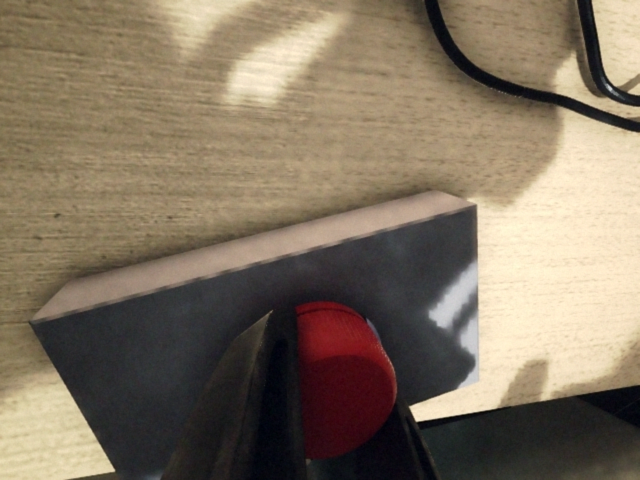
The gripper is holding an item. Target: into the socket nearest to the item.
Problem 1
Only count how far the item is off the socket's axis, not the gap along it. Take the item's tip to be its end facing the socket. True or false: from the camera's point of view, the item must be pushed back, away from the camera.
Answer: True
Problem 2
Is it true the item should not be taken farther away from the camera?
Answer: No
